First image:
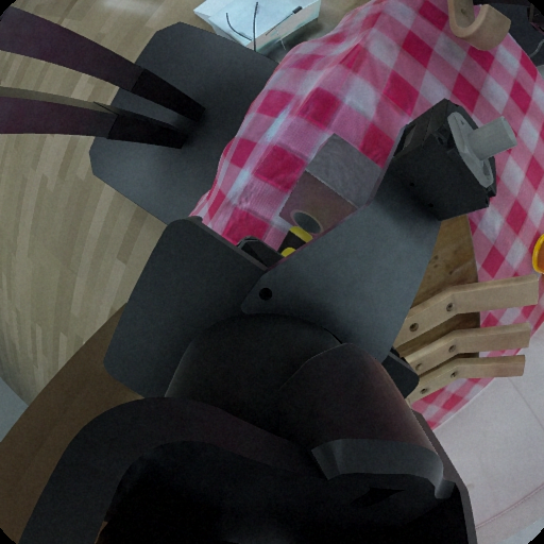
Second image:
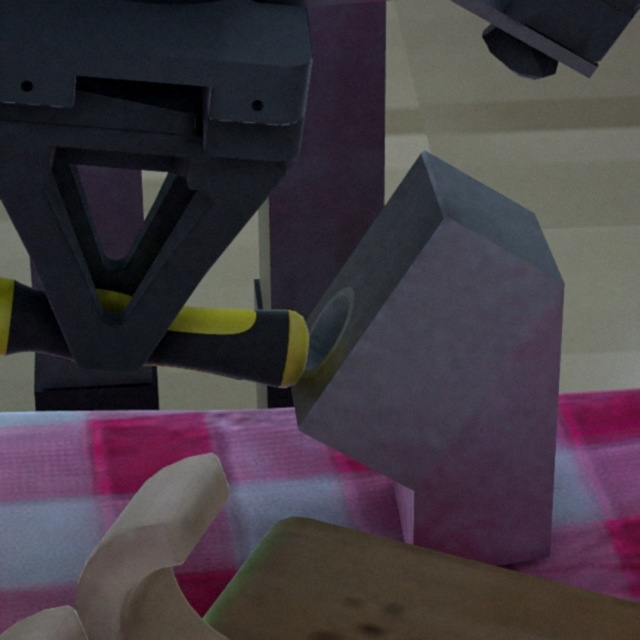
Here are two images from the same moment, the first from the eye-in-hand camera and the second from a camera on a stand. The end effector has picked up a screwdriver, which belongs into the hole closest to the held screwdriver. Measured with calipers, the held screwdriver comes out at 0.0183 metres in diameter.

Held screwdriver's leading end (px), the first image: [305, 231]
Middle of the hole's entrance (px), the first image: [306, 223]
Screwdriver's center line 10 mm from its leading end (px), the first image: [296, 244]
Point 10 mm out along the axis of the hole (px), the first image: [298, 235]
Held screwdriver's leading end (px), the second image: [304, 351]
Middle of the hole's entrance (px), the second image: [326, 332]
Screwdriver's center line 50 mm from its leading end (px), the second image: [92, 327]
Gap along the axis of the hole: 2.6 mm
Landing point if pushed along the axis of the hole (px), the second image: [314, 356]
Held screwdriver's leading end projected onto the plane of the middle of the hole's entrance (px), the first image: [307, 228]

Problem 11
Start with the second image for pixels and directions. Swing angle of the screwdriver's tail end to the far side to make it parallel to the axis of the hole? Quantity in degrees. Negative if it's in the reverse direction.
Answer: -9

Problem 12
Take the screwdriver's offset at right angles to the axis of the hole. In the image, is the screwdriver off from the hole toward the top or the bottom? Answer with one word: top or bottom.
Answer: bottom

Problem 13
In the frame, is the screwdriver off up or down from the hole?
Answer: down

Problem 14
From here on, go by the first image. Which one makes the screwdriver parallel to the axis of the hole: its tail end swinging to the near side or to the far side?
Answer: Near side

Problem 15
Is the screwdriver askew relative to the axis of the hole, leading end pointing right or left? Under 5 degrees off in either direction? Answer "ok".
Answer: ok

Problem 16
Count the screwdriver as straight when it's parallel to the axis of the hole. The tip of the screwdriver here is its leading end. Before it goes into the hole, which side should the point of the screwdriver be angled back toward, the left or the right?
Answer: It should be angled back toward the left.

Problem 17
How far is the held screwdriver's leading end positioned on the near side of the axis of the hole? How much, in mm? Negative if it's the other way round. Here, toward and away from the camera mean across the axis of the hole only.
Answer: -5.8
